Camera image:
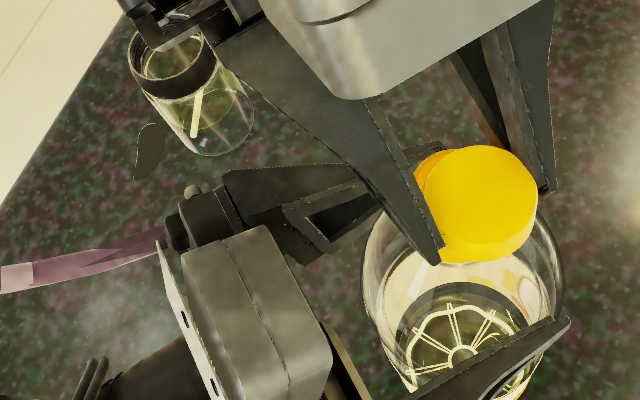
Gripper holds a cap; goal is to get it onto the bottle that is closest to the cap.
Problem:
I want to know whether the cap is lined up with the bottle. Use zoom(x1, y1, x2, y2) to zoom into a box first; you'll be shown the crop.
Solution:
zoom(330, 80, 570, 320)
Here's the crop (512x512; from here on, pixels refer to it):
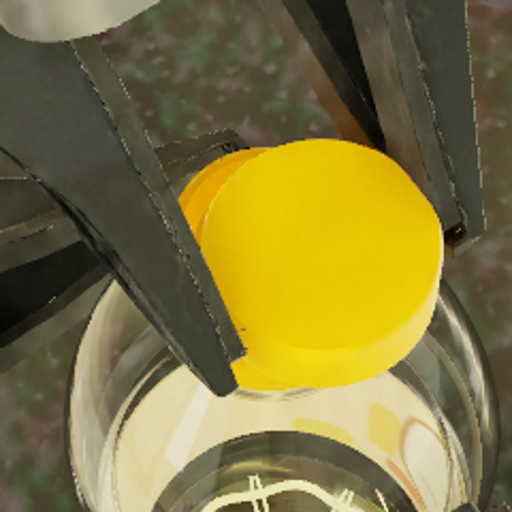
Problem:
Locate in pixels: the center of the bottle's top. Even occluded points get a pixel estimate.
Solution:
(264, 229)
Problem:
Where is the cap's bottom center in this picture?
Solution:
(319, 280)
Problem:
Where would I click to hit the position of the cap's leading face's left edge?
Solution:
(204, 281)
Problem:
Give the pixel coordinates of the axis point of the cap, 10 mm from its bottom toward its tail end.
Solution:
(319, 249)
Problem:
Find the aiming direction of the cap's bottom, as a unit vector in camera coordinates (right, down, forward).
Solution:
[0.20, 0.39, 0.90]
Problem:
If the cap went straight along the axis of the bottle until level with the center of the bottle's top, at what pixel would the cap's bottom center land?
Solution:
(318, 286)
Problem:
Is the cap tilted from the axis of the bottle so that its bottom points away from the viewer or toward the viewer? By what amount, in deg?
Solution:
toward, 1°
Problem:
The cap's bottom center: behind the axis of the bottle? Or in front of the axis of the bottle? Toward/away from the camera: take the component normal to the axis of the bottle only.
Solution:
in front
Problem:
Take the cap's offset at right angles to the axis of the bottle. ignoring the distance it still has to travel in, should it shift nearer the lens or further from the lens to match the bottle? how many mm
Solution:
further from the lens, 8.2 mm
